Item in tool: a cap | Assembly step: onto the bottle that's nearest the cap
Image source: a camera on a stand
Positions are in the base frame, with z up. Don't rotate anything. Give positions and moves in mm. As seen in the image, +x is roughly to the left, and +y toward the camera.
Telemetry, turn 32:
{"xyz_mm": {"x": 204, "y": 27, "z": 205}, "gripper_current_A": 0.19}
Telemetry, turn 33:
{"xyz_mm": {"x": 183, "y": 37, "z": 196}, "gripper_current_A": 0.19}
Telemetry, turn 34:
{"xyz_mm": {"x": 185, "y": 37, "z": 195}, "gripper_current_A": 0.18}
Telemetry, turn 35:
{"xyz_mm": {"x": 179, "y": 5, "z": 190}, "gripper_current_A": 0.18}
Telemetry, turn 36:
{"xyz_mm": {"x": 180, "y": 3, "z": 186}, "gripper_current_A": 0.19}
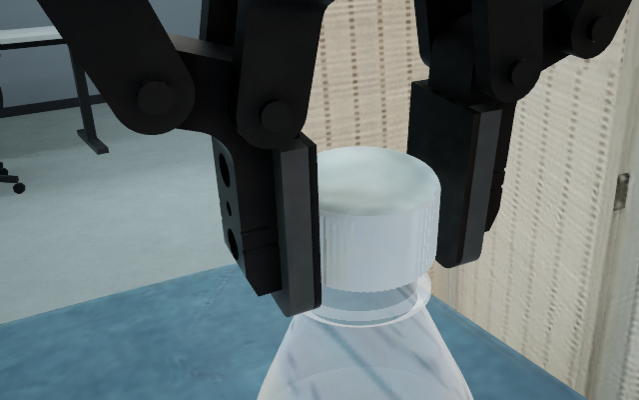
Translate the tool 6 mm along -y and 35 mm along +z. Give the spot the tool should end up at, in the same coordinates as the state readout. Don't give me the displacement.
{"x": 180, "y": -3, "z": 221}
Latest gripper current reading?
0.19 A
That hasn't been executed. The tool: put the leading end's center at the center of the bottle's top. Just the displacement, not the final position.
{"x": 1, "y": 0, "z": -8}
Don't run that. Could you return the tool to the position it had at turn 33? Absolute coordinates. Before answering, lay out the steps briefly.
Now at {"x": 180, "y": 3, "z": 186}
Move by {"x": 3, "y": 34, "z": 10}
x: 180 + 3 = 183
y: 3 + 34 = 37
z: 186 + 10 = 196
Answer: {"x": 183, "y": 37, "z": 196}
